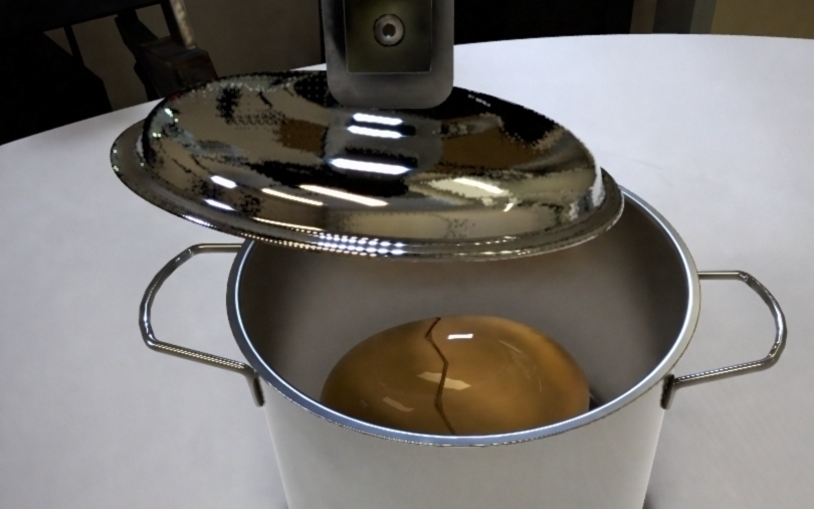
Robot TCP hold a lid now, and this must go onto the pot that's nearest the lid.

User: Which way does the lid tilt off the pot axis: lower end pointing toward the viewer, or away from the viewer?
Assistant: toward
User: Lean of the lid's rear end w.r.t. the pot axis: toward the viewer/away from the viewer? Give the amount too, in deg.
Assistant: 14° away
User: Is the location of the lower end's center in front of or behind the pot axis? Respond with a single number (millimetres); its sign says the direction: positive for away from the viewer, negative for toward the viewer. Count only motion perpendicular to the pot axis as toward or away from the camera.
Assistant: 9.2
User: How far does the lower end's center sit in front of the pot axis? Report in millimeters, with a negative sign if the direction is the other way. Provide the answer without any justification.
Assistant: -9.2
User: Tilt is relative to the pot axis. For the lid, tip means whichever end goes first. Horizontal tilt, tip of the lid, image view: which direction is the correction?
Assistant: Right
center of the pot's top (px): (467, 264)
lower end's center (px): (382, 161)
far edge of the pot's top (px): (454, 147)
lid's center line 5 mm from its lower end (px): (384, 136)
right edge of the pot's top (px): (693, 255)
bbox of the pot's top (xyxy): [225, 147, 699, 446]
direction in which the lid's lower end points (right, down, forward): [-0.14, 0.89, 0.43]
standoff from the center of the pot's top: 19.1 mm
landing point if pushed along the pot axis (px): (389, 240)
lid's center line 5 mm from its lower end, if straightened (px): (380, 138)
